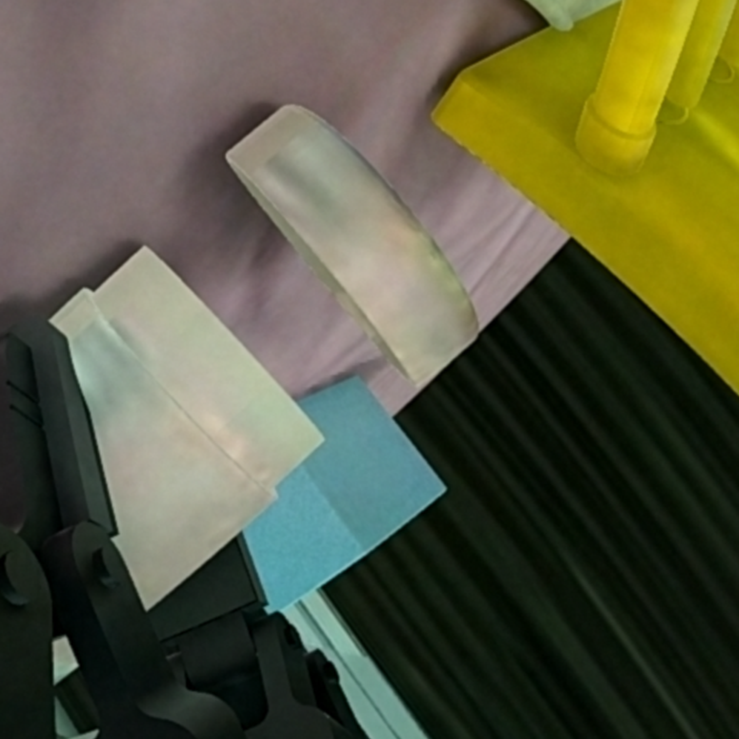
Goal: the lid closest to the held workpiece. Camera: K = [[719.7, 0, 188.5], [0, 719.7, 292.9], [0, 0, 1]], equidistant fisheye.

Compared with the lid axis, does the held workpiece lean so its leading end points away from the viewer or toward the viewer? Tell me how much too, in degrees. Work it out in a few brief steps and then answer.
If it were straight, the held workpiece would be seen about 97° from end-on
It's seen about 88° from end-on
Its rear end leans 97 - 88 = 9° toward the viewer, so its leading end points away from the viewer
Answer: away, 9°
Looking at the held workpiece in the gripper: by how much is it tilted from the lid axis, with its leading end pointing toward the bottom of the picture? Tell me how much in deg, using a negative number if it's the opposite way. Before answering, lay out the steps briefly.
Leading end at (234, 343)
30 mm back along its center line: (110, 457)
If it were straight, that would be at (107, 444)
The difference has a component of 11.3 px toward the bottom of the picture
At about 5.53 px/mm, that's 11.3 / 5.53 = 2.0 mm
Its rear end leans asin(2.0 / 30) = 4° that way, so its leading end points toward the top of the picture
Answer: -4
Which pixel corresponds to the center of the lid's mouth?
(320, 271)
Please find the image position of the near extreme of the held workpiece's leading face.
(237, 338)
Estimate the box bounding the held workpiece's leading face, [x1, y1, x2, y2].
[145, 245, 325, 439]
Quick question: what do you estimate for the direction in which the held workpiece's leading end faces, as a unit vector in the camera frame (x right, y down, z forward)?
[0.73, -0.68, 0.03]
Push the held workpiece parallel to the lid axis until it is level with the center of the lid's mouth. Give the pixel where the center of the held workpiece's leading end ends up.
(319, 272)
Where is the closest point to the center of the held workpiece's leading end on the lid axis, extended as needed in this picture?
(231, 345)
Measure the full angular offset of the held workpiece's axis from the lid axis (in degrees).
9°
